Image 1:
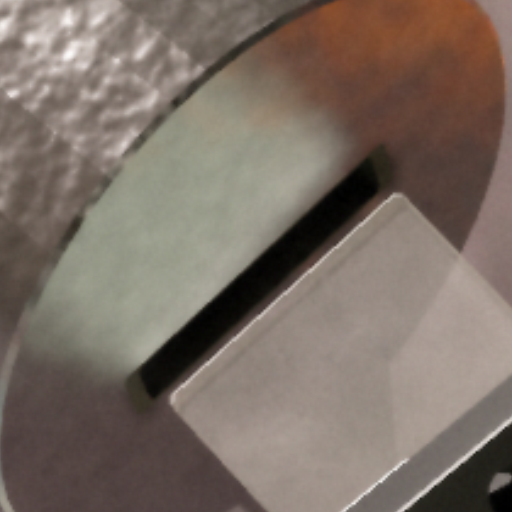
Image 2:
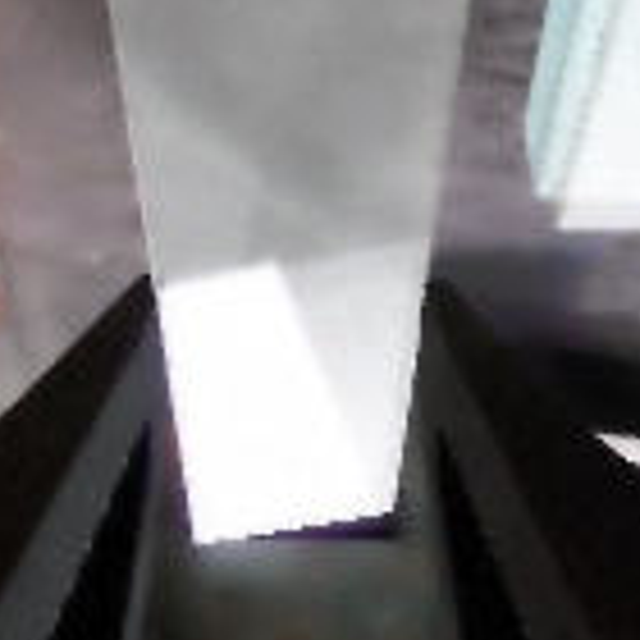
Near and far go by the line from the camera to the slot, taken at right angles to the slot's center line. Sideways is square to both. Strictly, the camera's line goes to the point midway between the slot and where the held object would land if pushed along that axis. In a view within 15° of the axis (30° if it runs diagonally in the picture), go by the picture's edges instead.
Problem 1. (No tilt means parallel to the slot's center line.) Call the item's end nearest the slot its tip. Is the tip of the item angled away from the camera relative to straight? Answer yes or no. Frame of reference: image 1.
no
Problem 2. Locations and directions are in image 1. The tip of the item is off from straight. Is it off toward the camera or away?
toward
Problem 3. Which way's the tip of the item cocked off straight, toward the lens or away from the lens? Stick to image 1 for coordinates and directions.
Toward
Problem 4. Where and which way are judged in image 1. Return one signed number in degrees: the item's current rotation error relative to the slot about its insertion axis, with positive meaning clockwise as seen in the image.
-10
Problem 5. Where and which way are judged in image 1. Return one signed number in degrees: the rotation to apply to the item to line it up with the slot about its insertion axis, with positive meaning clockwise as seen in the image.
10
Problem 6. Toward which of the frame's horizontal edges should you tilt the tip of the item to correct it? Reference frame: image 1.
Toward the bottom edge
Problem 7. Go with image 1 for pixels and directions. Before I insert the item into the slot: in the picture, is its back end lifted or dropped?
Dropped
